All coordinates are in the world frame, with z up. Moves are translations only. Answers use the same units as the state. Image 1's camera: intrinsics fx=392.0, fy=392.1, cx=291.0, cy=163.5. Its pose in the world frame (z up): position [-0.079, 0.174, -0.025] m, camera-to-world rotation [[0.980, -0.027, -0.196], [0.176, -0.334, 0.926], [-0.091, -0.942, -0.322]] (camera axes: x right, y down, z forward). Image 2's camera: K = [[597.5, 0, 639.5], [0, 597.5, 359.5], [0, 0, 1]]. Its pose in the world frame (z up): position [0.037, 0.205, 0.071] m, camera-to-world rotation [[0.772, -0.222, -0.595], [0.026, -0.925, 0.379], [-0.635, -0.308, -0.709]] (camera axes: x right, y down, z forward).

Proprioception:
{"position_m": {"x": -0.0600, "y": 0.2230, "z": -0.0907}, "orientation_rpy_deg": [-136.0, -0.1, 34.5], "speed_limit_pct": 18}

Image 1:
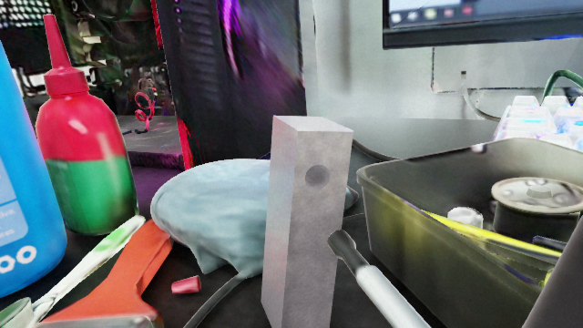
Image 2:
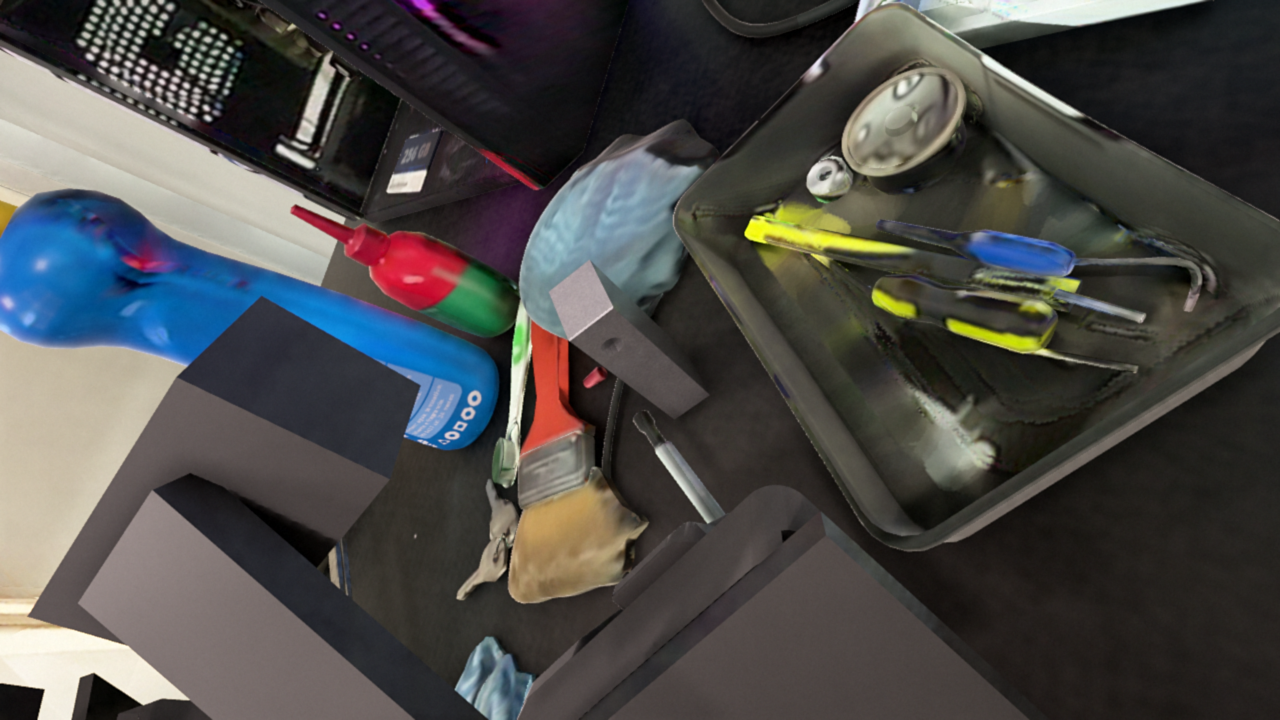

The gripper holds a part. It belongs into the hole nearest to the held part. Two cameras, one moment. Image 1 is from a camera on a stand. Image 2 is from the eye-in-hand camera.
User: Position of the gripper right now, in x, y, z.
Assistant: {"x": -0.0600, "y": 0.2230, "z": -0.0907}
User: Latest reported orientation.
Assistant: [-136.0, -0.1, 34.5]
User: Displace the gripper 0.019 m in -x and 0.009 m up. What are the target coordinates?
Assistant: {"x": -0.0790, "y": 0.2230, "z": -0.0817}
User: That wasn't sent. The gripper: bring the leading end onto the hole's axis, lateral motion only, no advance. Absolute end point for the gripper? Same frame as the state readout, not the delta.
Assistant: {"x": -0.0551, "y": 0.2257, "z": -0.0831}
